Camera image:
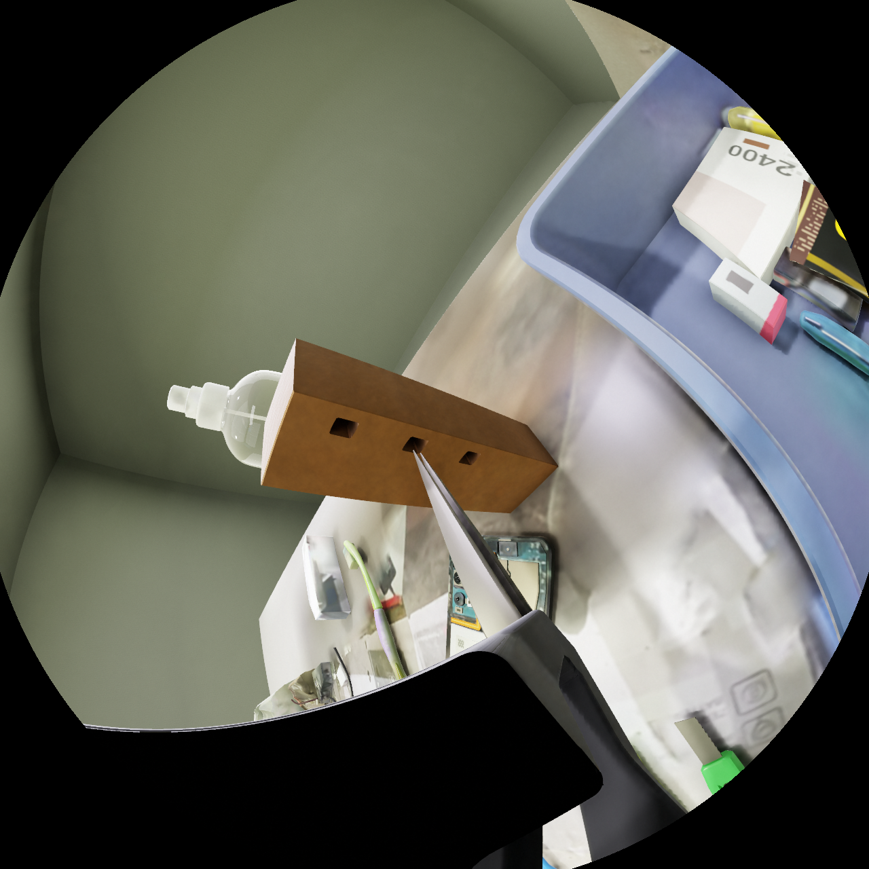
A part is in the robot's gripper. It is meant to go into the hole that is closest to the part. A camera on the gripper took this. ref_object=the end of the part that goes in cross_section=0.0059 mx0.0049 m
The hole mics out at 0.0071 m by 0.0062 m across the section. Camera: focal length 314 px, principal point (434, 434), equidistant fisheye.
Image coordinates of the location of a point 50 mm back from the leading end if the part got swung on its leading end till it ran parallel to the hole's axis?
(486, 609)
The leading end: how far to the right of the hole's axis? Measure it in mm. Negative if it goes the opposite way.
-0.2
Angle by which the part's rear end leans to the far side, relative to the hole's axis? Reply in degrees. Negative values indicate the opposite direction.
-1
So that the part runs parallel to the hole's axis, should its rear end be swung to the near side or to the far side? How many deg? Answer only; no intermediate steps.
Far side, 1 deg
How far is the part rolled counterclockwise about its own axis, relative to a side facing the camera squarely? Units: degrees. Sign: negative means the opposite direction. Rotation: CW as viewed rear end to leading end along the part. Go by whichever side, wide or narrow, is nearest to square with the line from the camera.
+30
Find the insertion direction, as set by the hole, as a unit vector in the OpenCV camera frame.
[-0.33, -0.66, 0.67]
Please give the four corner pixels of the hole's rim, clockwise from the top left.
(410, 436), (429, 440), (419, 454), (401, 450)
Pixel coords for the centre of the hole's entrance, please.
(415, 445)
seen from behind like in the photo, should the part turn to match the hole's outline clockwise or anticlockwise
anticlockwise
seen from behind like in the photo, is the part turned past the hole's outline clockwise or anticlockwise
clockwise
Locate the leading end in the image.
(417, 451)
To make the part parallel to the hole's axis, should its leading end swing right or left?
Right
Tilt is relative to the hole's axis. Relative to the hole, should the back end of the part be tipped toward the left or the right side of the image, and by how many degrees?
Toward the left side, 3 degrees
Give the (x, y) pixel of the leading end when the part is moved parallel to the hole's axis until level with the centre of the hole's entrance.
(412, 440)
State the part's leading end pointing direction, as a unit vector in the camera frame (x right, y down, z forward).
[-0.38, -0.63, 0.68]
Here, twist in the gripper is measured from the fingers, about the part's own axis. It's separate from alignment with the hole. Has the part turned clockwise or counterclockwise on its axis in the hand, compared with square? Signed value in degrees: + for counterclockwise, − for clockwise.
+7
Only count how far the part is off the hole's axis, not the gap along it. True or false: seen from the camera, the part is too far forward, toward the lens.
True
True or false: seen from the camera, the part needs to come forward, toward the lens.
False
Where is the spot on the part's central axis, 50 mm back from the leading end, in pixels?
(498, 603)
